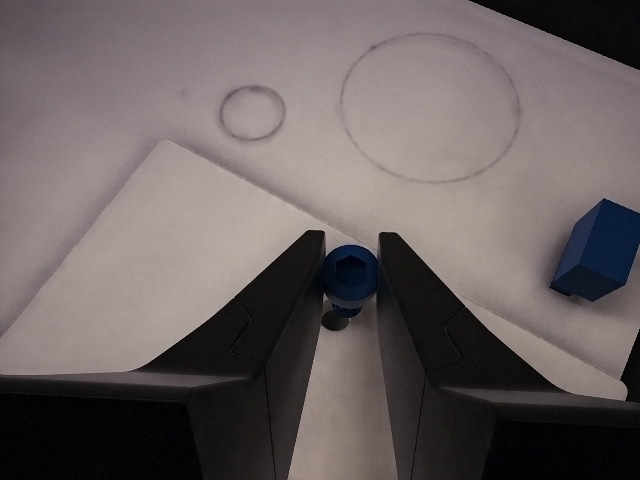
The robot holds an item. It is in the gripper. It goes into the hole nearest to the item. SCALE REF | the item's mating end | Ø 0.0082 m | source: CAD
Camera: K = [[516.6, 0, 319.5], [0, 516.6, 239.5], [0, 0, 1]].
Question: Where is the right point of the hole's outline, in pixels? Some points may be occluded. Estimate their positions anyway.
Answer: [351, 314]

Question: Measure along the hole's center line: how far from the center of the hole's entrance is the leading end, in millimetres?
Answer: Can't tell exactly when looking along the axis: about 2 to 17 mm. A side view would help.

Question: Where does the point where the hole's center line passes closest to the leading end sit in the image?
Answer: [335, 309]

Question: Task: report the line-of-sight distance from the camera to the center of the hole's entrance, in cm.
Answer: 14.3 cm

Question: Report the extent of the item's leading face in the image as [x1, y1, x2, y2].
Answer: [331, 287, 362, 318]

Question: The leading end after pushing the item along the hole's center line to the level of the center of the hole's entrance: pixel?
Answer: [346, 307]

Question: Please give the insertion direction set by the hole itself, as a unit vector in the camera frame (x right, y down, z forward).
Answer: [0.02, 0.36, 0.93]

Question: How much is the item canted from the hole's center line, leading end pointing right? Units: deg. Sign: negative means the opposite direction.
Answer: 0

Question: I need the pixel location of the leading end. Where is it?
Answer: [347, 302]

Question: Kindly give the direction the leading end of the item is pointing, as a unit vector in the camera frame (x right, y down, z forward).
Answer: [0.02, 0.35, 0.93]

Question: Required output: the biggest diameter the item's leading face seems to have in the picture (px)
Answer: 31 px

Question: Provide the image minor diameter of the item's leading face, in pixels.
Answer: 30 px

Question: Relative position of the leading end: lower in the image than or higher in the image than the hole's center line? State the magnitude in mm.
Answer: higher, 1.9 mm

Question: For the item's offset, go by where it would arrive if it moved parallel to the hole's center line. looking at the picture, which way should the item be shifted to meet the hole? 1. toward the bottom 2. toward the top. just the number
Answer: 1

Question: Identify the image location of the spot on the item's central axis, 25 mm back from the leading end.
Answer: [350, 275]

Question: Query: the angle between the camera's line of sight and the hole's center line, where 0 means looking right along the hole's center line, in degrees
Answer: 13°
